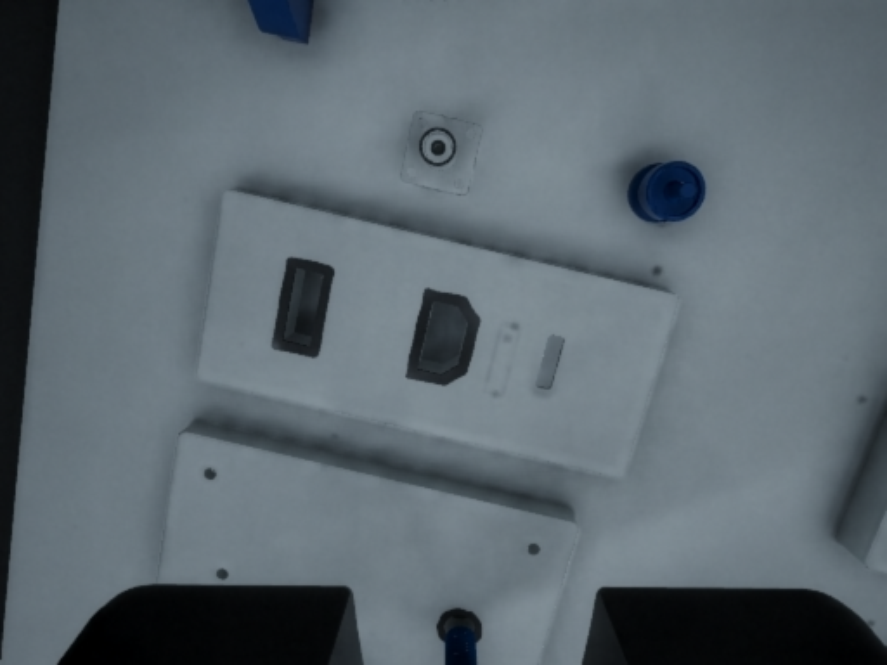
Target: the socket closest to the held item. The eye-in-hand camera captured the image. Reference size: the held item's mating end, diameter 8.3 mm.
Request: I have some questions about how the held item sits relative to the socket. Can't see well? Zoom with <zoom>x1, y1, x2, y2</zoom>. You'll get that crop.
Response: <zoom>360, 485, 540, 665</zoom>
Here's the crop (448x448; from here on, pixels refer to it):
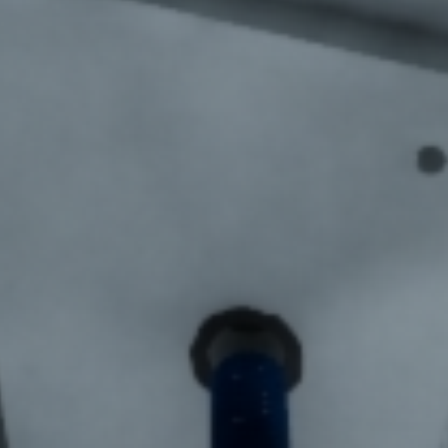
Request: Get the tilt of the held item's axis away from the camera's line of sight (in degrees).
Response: 37.4
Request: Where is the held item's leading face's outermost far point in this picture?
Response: [247, 415]
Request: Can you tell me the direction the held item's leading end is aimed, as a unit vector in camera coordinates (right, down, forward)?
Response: [0.02, -0.18, 0.98]
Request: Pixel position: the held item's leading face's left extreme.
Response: [210, 380]
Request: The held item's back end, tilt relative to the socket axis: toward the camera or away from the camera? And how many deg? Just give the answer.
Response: 1.1° toward
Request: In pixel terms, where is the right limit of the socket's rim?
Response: [285, 359]
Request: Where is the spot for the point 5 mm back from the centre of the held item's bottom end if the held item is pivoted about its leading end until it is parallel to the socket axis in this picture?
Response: [247, 414]
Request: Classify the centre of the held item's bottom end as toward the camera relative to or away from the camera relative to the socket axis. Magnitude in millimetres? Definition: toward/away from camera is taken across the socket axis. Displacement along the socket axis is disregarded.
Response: 2.0 mm toward
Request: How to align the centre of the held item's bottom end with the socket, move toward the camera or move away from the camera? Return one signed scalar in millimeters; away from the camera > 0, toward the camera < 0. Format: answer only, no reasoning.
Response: 2.0
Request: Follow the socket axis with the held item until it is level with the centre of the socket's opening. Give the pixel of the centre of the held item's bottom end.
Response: [248, 342]
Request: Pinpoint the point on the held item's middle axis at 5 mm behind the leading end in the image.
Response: [248, 413]
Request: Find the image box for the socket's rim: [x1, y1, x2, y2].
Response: [207, 323, 285, 392]
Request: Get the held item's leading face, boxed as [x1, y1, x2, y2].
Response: [210, 347, 286, 414]
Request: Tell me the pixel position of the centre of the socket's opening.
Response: [246, 357]
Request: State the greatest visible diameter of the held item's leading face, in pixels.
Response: 76
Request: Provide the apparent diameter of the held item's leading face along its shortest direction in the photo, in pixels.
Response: 67
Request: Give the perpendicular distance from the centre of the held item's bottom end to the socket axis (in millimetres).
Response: 2.0
